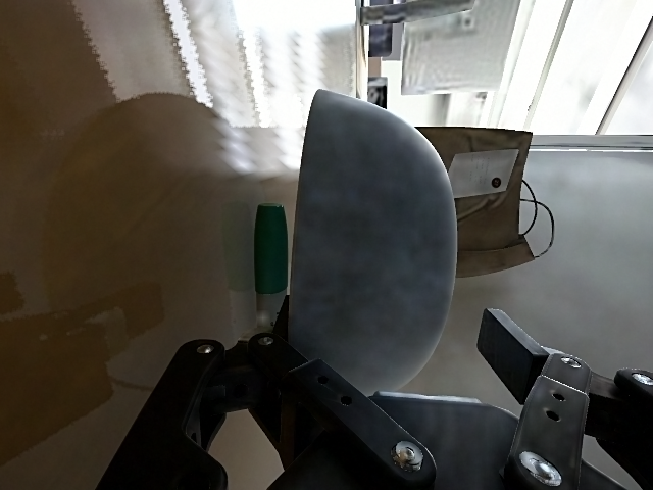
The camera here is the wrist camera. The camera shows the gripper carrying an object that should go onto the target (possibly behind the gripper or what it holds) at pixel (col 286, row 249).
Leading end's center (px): (310, 251)
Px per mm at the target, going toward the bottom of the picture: 1.6
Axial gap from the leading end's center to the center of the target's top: 15 mm
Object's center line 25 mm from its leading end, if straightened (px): (351, 254)
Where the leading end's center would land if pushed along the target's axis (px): (285, 249)
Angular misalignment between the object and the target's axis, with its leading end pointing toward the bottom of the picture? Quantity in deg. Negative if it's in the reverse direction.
0
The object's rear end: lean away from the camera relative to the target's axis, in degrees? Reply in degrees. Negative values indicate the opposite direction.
+9
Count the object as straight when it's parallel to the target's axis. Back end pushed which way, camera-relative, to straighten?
Toward the camera.
